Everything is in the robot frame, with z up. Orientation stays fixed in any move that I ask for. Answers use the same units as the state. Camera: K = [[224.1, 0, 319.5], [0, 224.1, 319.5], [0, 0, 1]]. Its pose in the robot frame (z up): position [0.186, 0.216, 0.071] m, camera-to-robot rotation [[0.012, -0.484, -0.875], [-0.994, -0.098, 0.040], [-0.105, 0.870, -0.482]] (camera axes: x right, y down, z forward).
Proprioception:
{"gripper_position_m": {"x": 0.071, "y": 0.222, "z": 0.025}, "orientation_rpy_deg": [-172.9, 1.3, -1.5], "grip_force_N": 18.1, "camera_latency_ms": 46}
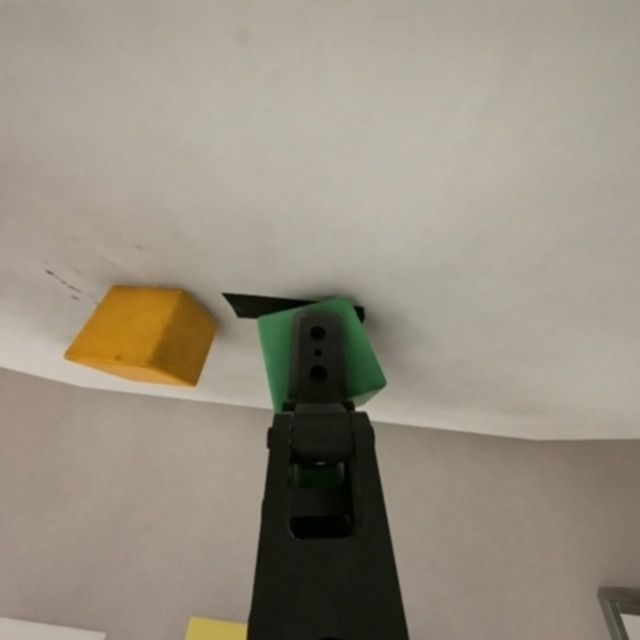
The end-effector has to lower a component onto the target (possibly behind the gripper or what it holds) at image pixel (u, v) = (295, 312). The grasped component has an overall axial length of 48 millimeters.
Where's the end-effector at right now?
{"x": 0.071, "y": 0.222, "z": 0.025}

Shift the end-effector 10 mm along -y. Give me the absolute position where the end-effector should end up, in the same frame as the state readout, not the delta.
{"x": 0.071, "y": 0.212, "z": 0.025}
